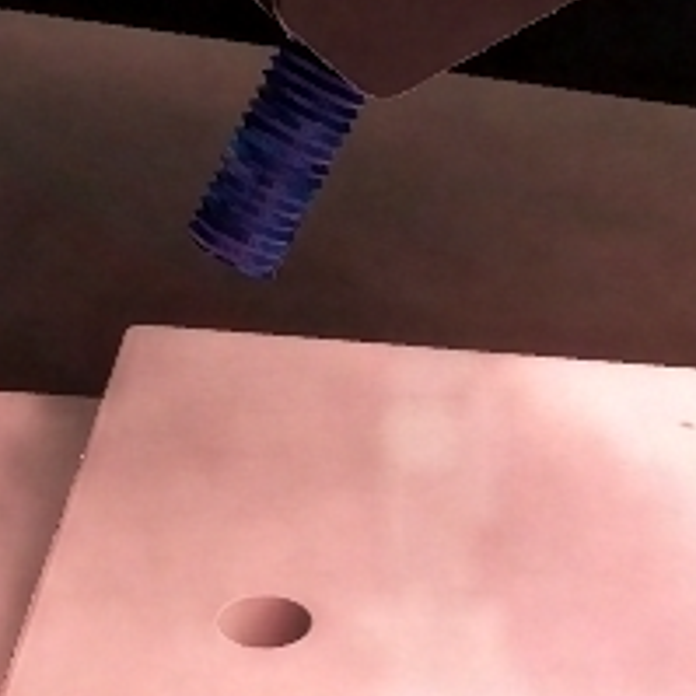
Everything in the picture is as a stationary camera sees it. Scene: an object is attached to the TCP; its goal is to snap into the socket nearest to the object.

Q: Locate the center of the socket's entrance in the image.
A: (265, 619)
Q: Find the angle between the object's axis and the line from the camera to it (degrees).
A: 75
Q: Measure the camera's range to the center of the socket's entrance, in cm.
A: 12.1 cm
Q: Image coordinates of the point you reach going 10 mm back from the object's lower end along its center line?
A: (280, 149)
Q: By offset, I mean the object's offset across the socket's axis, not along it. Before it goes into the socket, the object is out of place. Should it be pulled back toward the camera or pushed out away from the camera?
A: Pulled back
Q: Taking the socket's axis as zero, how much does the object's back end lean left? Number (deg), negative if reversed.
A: -23
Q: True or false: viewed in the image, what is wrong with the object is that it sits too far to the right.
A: False
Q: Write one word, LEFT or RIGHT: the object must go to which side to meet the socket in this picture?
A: RIGHT
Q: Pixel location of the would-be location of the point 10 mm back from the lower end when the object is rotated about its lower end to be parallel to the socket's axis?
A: (231, 135)
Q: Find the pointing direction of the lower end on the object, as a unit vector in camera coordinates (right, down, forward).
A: [-0.52, 0.78, 0.35]
